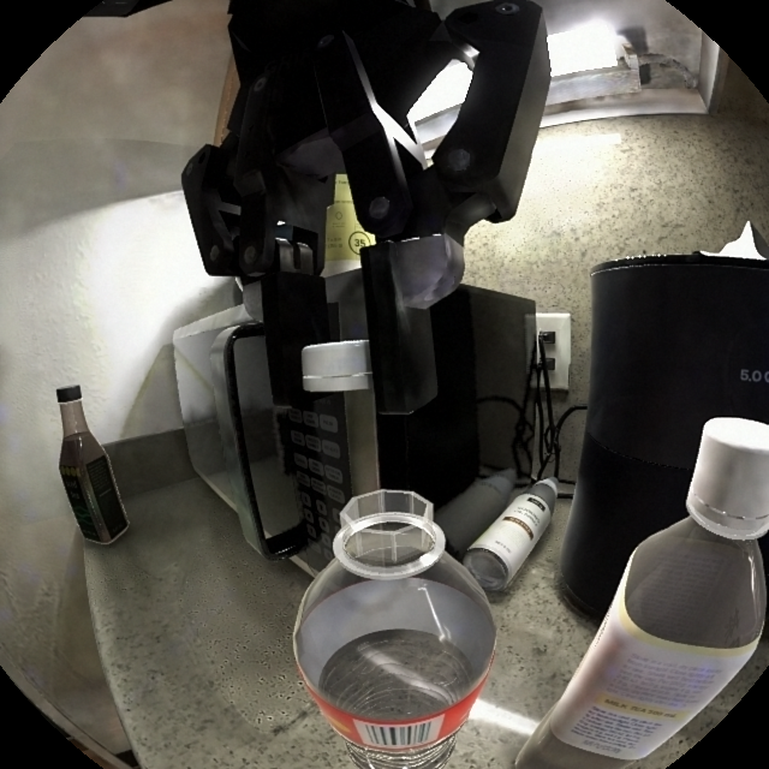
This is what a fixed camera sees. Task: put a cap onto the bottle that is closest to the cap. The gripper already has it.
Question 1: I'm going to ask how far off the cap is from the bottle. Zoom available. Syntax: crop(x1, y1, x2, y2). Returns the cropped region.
crop(240, 280, 540, 580)
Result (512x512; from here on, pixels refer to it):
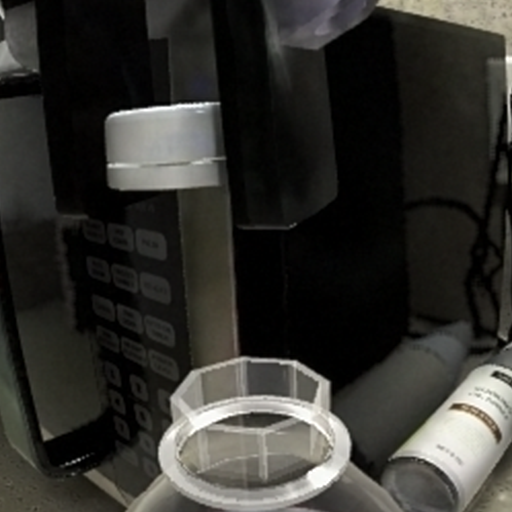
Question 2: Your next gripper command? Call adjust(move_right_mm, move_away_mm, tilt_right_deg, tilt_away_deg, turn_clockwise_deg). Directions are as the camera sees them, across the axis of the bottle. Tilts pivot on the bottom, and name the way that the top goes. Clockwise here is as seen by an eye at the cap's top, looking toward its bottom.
adjust(5.7, -17.1, 1, -4, 0)
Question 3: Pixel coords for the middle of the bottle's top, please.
(250, 390)
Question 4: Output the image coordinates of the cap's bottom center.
(198, 179)
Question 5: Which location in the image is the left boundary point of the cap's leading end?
(110, 186)
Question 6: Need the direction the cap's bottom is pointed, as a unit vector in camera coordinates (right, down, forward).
[0.08, 0.99, 0.09]
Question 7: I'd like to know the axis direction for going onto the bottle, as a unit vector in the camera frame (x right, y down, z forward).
[0.05, 0.99, 0.15]
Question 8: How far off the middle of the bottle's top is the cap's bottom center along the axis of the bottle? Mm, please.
28 mm
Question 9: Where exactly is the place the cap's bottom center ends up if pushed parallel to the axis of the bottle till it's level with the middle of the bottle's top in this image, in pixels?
(210, 342)
